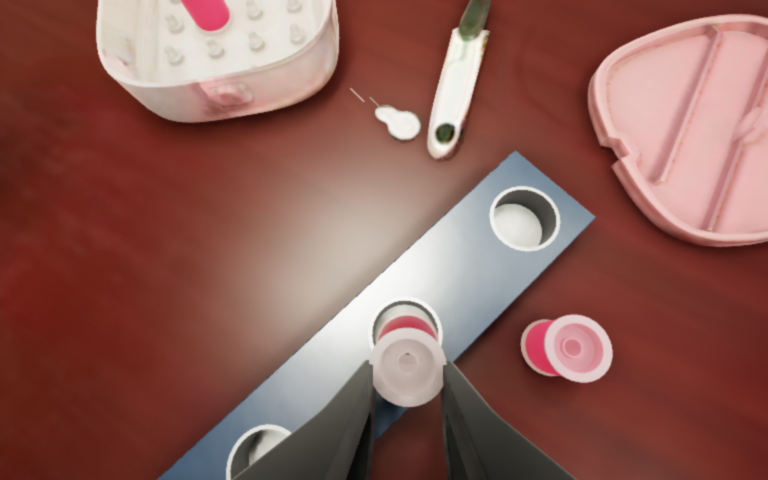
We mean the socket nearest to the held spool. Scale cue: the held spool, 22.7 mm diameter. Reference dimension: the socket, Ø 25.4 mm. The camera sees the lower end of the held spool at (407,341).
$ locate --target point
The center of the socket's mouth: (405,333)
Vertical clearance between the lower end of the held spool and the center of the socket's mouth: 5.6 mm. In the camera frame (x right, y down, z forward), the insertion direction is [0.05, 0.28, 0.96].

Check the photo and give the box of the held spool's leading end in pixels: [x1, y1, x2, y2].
[376, 310, 438, 372]

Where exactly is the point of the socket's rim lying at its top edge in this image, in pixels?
(404,300)

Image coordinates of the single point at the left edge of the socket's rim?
(372,333)

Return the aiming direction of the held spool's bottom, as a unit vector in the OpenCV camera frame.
[0.06, 0.01, 1.00]

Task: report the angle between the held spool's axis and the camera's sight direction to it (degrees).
15 degrees

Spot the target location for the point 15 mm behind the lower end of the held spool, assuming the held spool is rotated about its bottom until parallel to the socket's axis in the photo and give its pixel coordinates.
(407,341)

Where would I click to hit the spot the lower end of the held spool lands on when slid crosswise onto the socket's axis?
(405,333)

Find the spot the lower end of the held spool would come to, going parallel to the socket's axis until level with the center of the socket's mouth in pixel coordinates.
(407,341)

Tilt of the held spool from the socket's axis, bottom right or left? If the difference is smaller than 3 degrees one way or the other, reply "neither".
neither

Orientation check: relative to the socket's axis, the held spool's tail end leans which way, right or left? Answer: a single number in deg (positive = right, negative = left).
-1

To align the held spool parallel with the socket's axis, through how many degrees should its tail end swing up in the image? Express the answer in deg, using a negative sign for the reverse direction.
16

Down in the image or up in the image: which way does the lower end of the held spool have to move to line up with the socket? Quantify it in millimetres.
up, 3 mm
